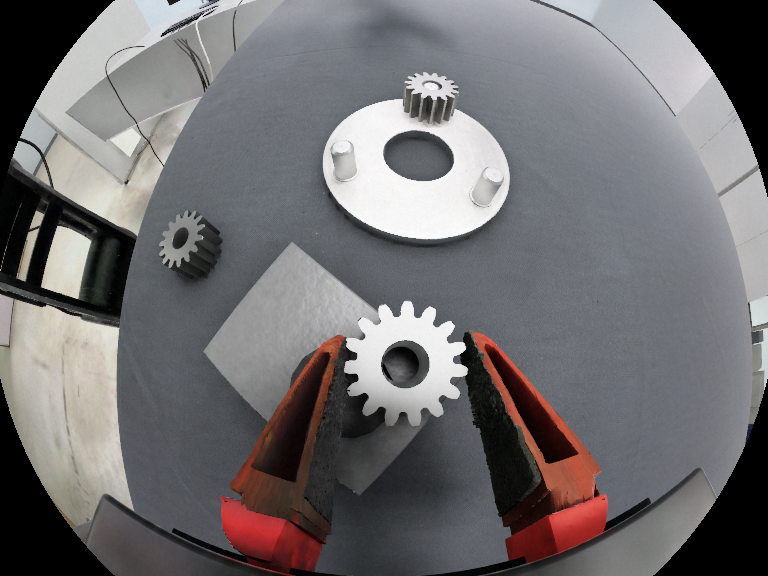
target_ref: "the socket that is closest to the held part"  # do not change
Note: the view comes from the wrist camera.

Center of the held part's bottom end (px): (400, 364)
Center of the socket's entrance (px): (340, 397)
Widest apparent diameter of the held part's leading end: 101 px
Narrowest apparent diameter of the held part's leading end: 99 px
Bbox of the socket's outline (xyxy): [289, 343, 395, 447]
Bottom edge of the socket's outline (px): (341, 448)
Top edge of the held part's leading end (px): (400, 314)
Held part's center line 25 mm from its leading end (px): (405, 364)
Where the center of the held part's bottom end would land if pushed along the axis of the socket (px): (400, 364)
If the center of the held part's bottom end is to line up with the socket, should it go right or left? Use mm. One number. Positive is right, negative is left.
-25.0
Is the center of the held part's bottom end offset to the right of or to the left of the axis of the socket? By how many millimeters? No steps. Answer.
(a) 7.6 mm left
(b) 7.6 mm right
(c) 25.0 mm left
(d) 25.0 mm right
d
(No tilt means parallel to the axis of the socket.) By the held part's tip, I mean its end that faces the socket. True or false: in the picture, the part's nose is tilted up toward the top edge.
False
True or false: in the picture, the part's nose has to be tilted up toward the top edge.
True
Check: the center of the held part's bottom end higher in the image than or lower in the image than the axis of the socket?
Higher
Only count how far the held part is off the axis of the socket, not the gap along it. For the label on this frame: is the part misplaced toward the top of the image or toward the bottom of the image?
Top
